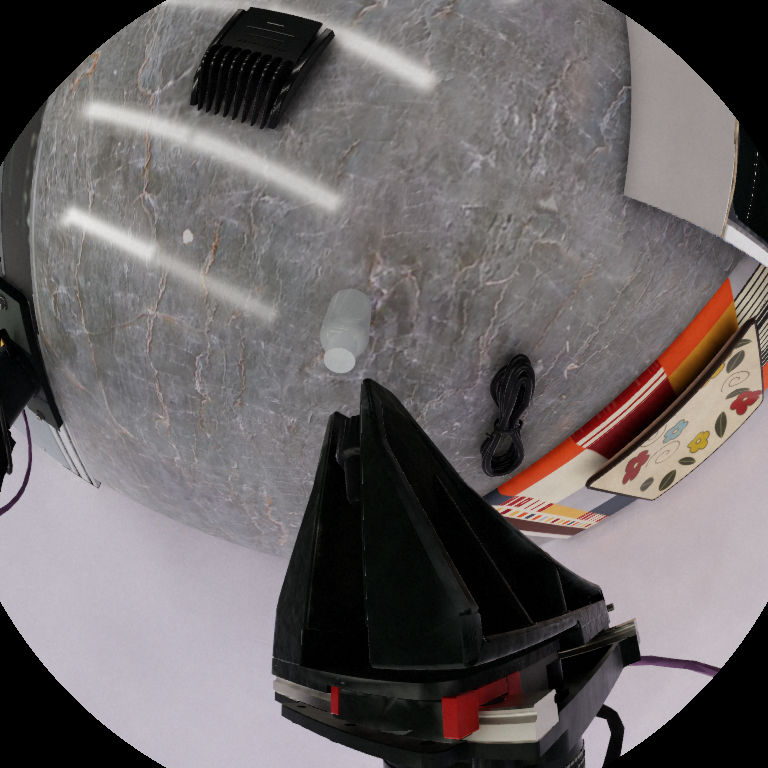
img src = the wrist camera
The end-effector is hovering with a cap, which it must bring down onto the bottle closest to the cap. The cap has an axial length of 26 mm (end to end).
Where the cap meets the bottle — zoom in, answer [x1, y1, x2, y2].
[250, 270, 520, 540]
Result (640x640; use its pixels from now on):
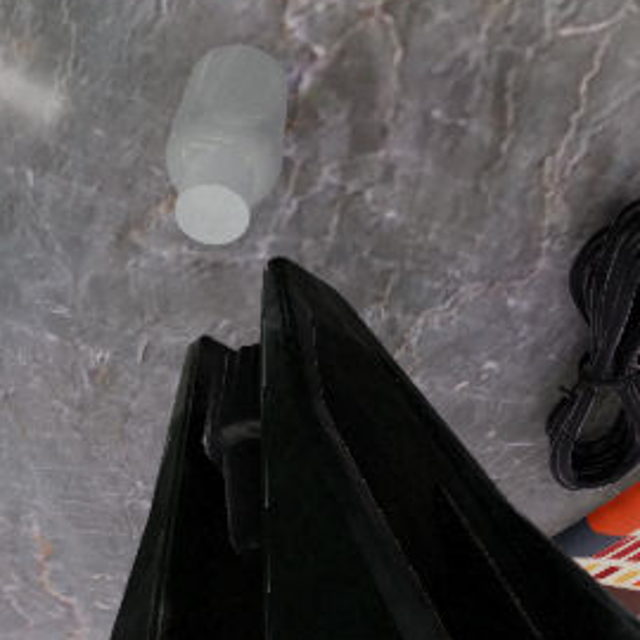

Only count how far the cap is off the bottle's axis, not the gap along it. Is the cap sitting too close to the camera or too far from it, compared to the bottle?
Too far

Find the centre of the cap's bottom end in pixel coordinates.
(269, 381)

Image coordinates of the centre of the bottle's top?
(211, 215)

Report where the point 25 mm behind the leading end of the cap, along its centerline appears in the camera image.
(259, 552)

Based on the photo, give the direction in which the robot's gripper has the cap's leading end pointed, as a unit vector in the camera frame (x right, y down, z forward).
[0.00, -0.66, 0.75]

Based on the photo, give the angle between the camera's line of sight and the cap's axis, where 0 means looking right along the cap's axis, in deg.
50 degrees

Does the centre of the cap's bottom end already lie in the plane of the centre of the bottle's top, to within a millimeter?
no

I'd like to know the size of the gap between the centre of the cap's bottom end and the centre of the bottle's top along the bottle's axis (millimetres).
26.9 mm

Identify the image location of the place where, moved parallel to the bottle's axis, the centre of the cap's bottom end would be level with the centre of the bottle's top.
(279, 249)

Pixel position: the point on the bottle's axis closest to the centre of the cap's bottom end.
(187, 345)
